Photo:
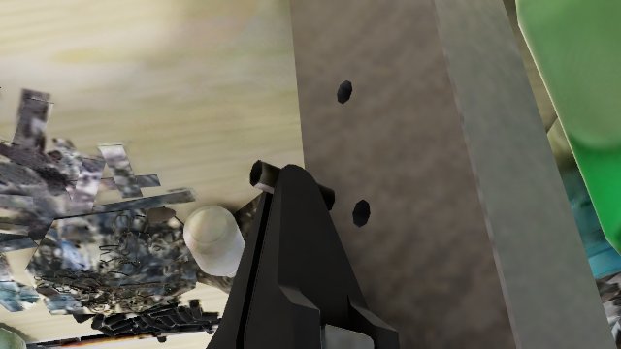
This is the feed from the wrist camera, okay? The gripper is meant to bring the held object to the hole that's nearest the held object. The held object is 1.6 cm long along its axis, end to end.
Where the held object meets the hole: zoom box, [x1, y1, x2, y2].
[230, 90, 440, 300]
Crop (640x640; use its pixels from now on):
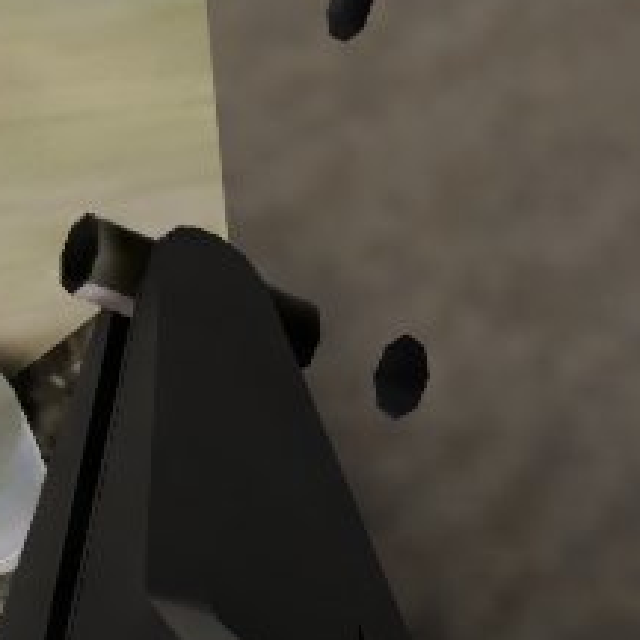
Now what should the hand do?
Swing the held object's back end 5° towards the camera, pivoting on its leading end. Shift the held object 2.6 mm away from the camera. Then push it straight in.
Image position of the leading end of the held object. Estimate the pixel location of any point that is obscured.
(299, 337)
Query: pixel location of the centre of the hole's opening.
(401, 376)
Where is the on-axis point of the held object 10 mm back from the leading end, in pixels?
(169, 287)
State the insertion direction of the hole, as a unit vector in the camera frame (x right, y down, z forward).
[0.75, 0.31, 0.58]
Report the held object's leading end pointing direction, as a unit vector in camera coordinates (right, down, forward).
[0.80, 0.32, 0.51]
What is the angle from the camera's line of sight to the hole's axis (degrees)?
49
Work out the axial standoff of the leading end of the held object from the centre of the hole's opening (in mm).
11.2
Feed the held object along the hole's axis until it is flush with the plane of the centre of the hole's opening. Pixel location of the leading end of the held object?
(425, 386)
